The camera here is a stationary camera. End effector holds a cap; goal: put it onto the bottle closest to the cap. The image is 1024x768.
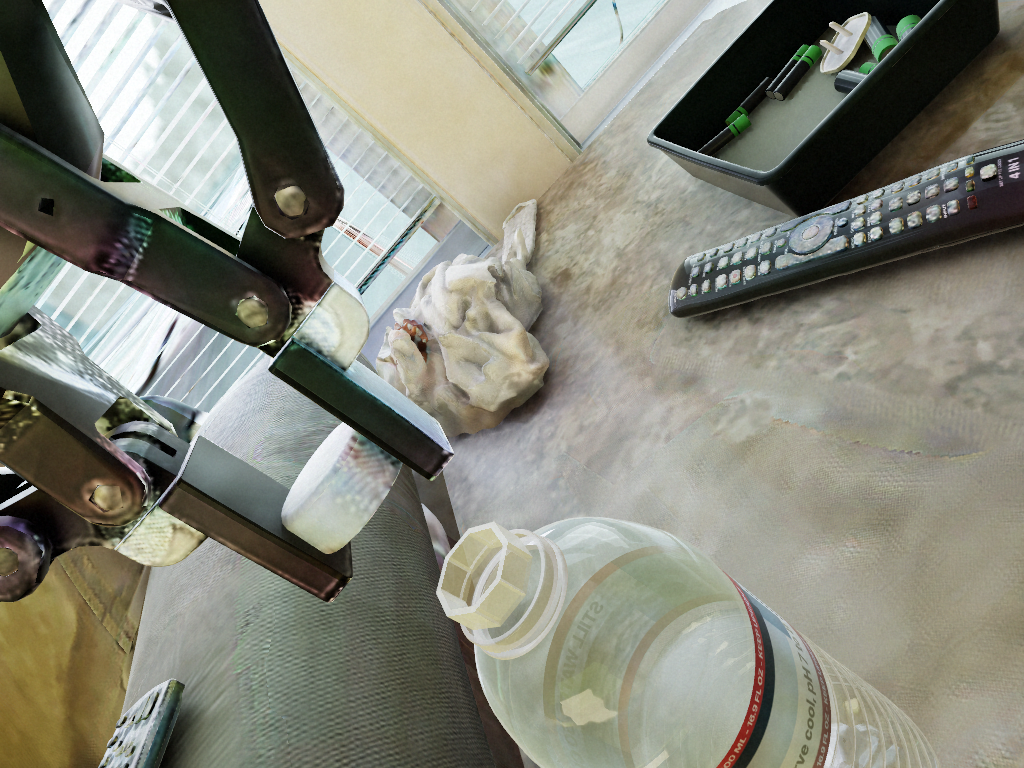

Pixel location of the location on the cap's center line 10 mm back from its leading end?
(323, 466)
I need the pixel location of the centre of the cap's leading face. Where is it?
(364, 494)
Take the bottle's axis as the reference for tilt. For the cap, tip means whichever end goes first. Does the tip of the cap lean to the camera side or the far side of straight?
It leans to the camera side, by 9.1°.
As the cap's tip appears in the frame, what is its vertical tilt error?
Tip tilted down
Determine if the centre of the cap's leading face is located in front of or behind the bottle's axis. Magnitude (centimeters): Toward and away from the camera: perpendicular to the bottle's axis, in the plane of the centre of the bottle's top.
Behind, 0.57 cm
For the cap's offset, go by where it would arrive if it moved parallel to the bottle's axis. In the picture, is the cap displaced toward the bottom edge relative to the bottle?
No
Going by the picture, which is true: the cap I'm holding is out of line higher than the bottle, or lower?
higher
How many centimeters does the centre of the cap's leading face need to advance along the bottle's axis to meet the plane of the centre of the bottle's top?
2.74 cm
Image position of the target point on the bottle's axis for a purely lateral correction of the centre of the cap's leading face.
(369, 509)
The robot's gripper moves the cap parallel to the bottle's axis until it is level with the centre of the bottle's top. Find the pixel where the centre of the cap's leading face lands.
(463, 551)
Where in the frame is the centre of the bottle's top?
(471, 567)
